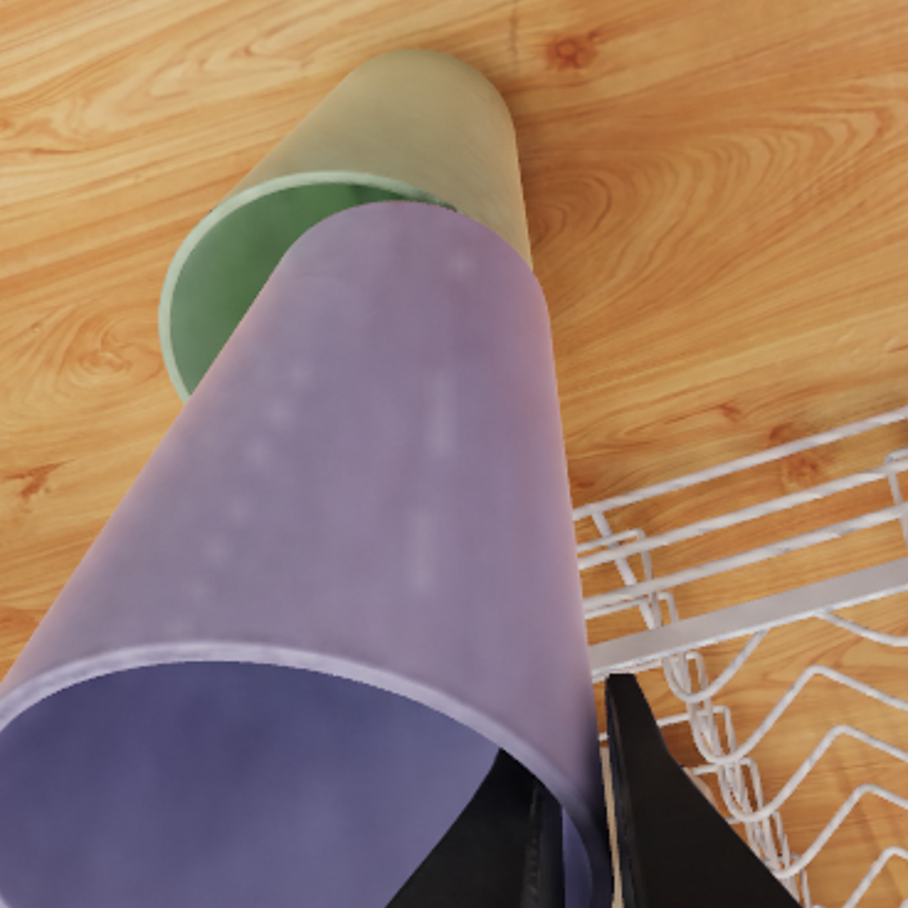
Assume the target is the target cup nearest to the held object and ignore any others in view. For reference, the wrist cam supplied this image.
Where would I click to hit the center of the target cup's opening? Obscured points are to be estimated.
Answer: (348, 348)
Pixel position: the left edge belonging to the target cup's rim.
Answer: (171, 295)
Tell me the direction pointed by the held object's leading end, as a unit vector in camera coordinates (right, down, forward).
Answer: [0.07, -0.53, 0.84]
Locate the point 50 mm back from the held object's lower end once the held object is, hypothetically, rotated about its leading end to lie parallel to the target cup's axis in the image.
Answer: (373, 455)
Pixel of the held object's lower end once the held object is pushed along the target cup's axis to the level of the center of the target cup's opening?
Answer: (414, 301)
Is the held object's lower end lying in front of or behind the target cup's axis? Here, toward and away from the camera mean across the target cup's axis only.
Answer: In front
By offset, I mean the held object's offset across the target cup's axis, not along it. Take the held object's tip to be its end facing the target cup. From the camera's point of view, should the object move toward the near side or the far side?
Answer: Toward the far side.
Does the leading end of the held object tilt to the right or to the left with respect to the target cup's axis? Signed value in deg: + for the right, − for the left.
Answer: -1.4
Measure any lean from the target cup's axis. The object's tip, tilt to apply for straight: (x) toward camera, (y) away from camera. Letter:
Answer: y
